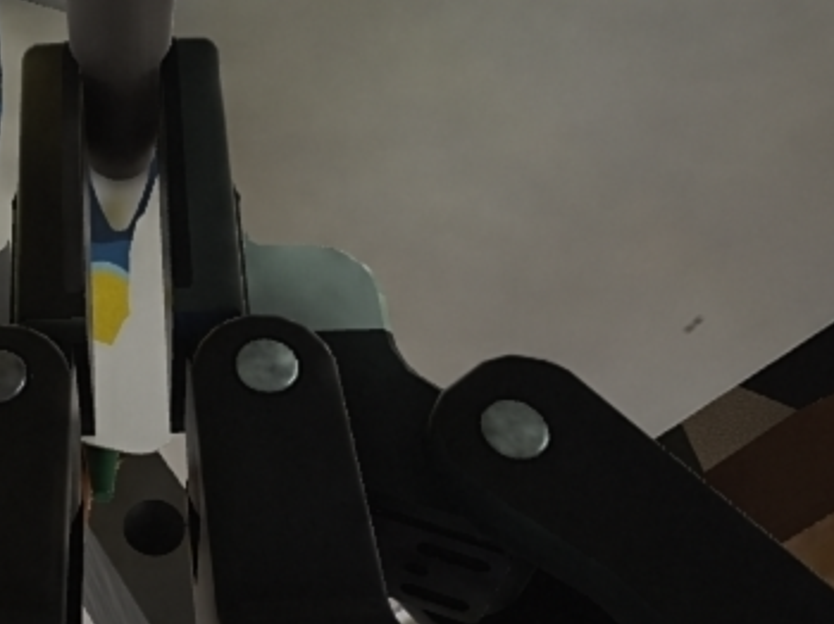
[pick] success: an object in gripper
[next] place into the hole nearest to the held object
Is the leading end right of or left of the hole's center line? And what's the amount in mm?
left, 7 mm
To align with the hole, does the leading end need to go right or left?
right
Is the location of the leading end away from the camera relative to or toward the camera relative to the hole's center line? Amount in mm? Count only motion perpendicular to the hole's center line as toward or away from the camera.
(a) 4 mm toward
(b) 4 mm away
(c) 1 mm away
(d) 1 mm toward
a
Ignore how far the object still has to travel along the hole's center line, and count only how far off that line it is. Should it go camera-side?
No.
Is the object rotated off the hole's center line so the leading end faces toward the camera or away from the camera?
away
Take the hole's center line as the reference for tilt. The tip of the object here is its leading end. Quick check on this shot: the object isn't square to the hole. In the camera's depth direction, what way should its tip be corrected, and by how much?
Toward the camera, 23°
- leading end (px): (119, 221)
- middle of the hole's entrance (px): (154, 527)
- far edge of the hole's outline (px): (154, 499)
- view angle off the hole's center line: 31 deg
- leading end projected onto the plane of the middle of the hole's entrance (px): (118, 542)
